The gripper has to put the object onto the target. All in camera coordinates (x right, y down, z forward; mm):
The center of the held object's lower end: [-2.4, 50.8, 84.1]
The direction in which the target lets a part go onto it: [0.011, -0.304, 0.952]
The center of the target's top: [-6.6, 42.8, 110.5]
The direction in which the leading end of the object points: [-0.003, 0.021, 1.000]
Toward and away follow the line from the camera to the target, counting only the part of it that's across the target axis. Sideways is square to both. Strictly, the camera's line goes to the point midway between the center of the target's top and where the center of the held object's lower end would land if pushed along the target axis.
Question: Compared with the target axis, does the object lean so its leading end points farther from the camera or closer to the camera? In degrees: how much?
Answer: Farther, 19 degrees
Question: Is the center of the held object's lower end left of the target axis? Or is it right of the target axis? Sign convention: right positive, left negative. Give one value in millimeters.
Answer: 4.5
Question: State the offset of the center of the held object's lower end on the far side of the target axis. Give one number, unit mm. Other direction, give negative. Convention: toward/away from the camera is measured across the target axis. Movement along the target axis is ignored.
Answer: -0.7
